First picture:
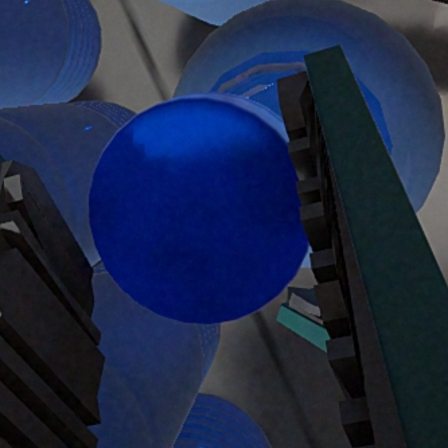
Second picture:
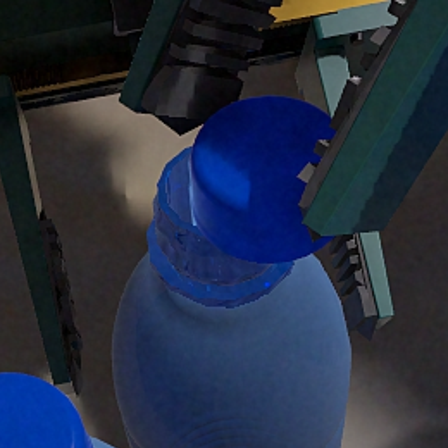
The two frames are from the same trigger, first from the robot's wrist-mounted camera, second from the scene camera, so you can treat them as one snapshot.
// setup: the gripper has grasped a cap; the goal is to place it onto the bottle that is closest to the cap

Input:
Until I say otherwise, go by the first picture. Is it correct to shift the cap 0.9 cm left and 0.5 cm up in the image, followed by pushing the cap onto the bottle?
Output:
Not yet. That move goes the wrong way. Shift the cap 0.9 cm right and 0.5 cm up in the image. Then guide it straight on.
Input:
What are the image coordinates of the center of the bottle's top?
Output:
(280, 158)
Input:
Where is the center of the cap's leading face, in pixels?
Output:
(212, 196)
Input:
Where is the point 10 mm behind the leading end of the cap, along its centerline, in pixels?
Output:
(199, 208)
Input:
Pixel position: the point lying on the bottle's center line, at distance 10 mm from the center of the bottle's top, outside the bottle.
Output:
(274, 165)
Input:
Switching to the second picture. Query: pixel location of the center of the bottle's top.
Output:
(219, 186)
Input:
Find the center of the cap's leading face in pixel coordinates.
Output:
(269, 200)
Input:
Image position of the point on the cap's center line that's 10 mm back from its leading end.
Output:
(269, 164)
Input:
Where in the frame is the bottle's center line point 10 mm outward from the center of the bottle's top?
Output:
(217, 151)
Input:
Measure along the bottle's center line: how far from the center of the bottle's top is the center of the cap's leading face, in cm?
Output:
0.2 cm
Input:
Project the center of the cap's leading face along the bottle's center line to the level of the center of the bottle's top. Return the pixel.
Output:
(269, 206)
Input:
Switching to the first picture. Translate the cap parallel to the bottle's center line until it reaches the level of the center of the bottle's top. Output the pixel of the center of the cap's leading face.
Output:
(214, 194)
